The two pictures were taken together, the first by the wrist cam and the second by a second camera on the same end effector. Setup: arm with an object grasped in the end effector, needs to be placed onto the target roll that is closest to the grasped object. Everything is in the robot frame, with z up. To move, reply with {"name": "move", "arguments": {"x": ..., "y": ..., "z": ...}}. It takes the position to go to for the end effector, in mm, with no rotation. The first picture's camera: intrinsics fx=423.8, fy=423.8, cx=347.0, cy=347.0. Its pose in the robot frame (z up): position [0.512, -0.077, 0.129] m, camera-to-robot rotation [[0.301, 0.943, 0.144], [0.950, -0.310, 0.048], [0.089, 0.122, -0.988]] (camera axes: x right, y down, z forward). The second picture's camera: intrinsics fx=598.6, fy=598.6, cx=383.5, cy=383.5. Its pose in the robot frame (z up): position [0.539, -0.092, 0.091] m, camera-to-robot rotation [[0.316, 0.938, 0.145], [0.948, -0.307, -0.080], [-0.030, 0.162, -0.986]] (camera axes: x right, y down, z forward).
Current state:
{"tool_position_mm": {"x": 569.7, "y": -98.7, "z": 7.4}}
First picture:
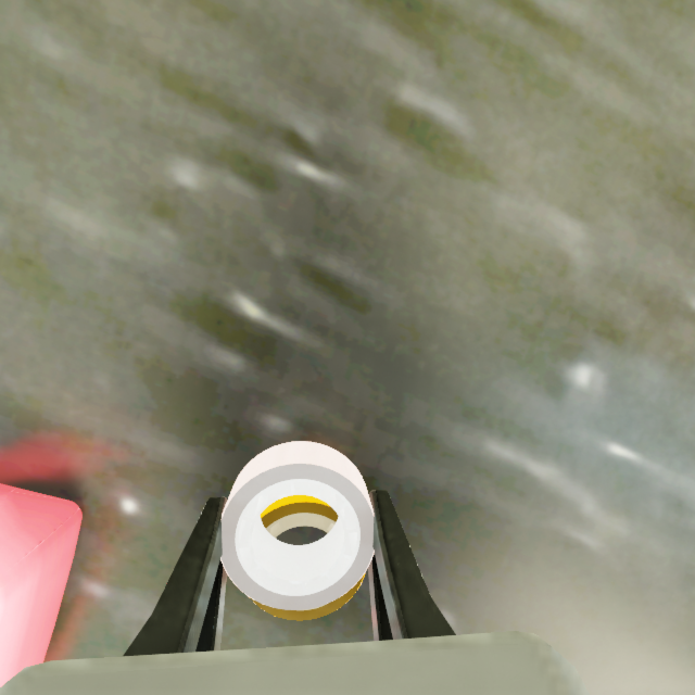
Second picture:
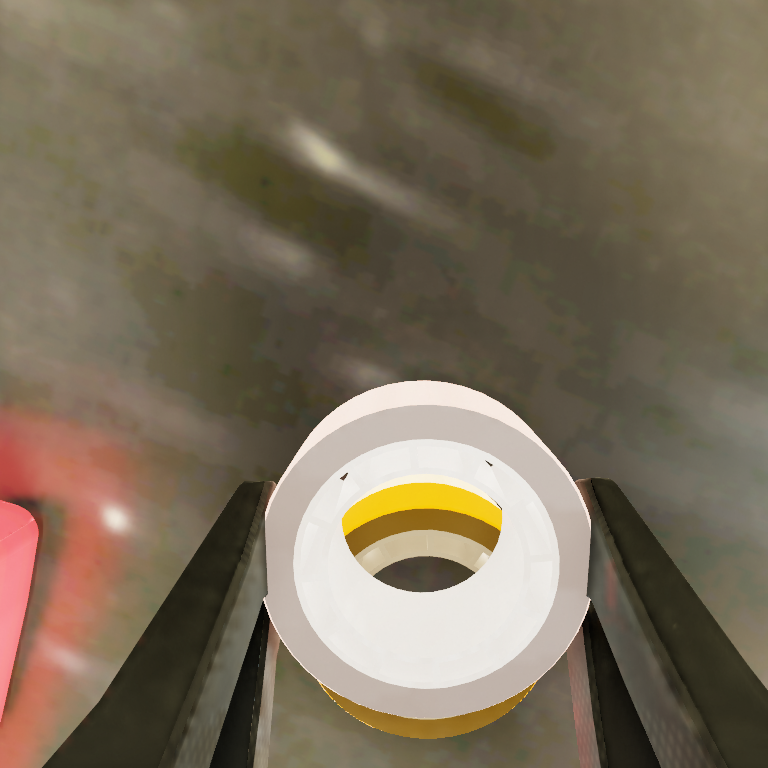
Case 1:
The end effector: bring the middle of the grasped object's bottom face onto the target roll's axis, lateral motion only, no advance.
{"name": "move", "arguments": {"x": 589.2, "y": -104.0, "z": 7.4}}

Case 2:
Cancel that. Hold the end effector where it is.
{"name": "move", "arguments": {"x": 569.7, "y": -98.7, "z": 7.4}}
